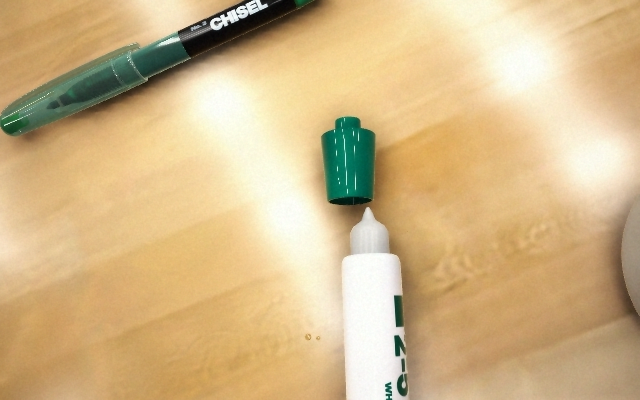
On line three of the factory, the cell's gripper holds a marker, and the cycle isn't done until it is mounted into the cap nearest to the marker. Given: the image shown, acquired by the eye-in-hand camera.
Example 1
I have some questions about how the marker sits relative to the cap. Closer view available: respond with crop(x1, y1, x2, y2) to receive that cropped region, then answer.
crop(270, 150, 480, 360)
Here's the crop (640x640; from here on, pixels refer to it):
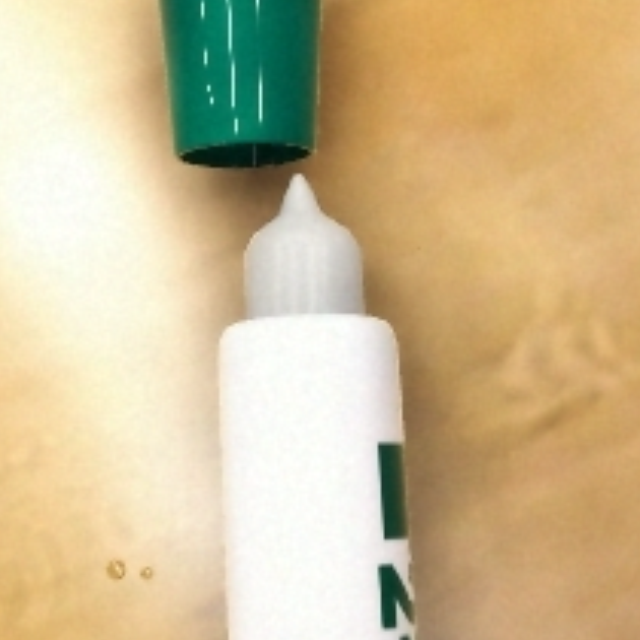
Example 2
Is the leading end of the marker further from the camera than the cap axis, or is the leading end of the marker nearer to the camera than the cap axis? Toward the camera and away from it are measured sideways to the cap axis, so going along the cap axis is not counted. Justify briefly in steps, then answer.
Leading end at [298, 175], cap at [245, 155]
Gap along the axis ≈ 3.4 mm
Pushed straight in, it lands at [296, 143]
Its miss has a component of 10.7 px nearer to the camera
Scale that way ≈ 1.8 px/mm
Offset = 10.7 / 1.8 = 5.9 mm
Answer: nearer
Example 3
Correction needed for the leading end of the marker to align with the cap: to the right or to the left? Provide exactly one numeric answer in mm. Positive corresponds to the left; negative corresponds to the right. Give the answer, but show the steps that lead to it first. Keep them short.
Leading end at [298, 175], cap at [245, 155]
Gap along the axis ≈ 3.4 mm
Pushed straight in, it lands at [296, 143]
Its miss has a component of 52.2 px to the right
Scale that way ≈ 9.68 px/mm
Offset = 52.2 / 9.68 = 5.4 mm
Answer: 5.4
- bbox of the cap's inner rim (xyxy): [181, 143, 310, 167]
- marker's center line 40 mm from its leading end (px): [319, 586]
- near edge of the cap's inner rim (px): [243, 143]
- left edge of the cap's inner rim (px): [180, 158]
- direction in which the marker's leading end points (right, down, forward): [-0.03, -0.97, 0.23]
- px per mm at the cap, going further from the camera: 1.7
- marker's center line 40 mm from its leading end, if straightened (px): [315, 585]
